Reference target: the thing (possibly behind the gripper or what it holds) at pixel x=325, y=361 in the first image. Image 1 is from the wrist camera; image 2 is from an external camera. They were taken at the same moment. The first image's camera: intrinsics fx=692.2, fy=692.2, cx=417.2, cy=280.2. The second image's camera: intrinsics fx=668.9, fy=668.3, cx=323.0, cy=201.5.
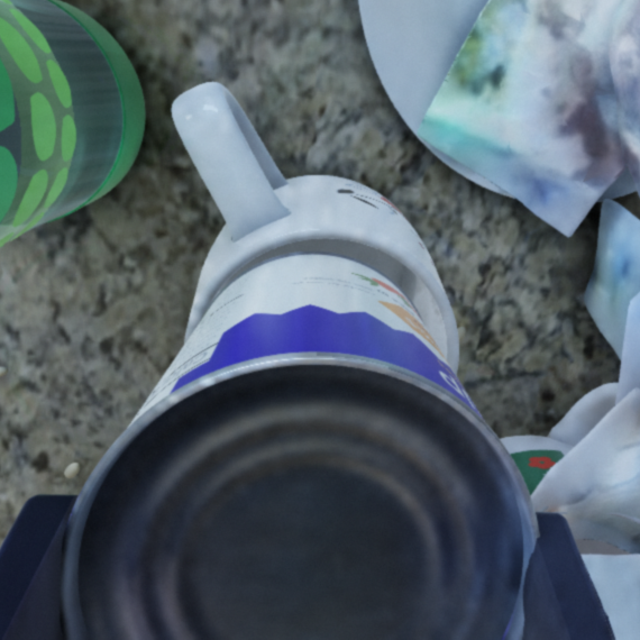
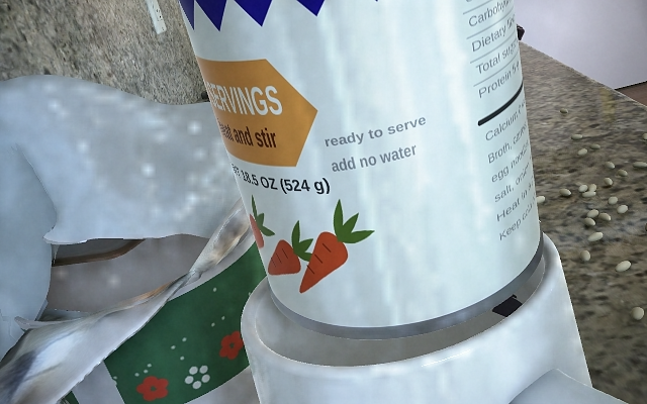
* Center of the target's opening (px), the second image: (392, 275)
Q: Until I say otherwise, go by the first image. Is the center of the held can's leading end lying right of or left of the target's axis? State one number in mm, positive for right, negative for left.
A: -3.9
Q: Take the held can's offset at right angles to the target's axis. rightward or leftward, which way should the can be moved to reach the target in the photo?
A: rightward
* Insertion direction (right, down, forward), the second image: [0.26, 0.91, 0.33]
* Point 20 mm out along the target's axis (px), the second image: (375, 210)
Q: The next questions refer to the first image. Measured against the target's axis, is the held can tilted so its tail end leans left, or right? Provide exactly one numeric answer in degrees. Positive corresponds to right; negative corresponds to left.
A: -1
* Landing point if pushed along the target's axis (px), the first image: (313, 362)
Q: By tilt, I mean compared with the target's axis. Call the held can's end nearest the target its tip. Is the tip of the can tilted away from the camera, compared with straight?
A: Yes
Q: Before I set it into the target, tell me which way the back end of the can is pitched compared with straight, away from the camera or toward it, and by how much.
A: Toward the camera by 6°
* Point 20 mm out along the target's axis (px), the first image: (327, 388)
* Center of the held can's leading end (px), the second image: (401, 252)
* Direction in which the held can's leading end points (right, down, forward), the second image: [0.23, 0.88, 0.42]
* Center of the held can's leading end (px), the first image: (313, 369)
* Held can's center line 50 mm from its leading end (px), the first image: (312, 431)
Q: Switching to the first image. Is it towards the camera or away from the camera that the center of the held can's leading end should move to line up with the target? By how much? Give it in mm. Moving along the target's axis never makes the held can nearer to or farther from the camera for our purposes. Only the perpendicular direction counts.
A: Away, 0.3 mm
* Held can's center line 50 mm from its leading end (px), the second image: (363, 80)
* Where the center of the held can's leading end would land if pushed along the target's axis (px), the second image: (405, 271)
